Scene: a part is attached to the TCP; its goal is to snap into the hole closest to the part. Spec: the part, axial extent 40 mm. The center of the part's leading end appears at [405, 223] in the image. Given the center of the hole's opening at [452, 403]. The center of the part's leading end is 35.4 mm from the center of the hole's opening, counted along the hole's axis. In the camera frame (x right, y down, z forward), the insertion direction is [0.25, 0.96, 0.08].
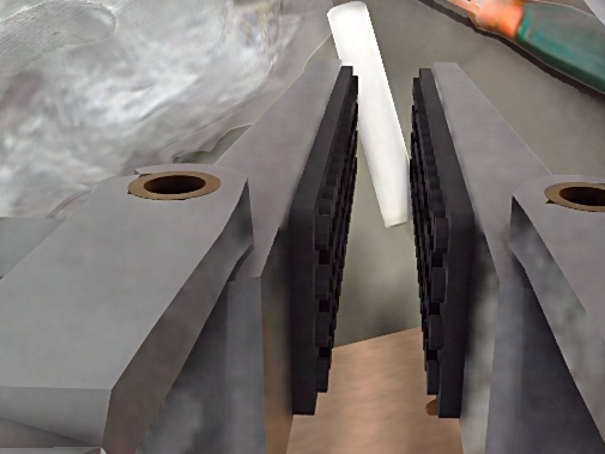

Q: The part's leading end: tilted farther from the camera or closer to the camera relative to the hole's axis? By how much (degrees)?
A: 8° closer
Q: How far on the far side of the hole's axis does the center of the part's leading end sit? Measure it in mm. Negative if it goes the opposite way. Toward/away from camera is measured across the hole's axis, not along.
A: -4
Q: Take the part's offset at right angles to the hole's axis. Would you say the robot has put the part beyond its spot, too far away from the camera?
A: No
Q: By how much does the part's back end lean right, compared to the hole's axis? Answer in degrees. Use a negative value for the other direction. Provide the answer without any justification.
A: -1
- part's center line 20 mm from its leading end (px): [375, 116]
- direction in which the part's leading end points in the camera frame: [0.26, 0.96, -0.05]
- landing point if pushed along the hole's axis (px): [453, 410]
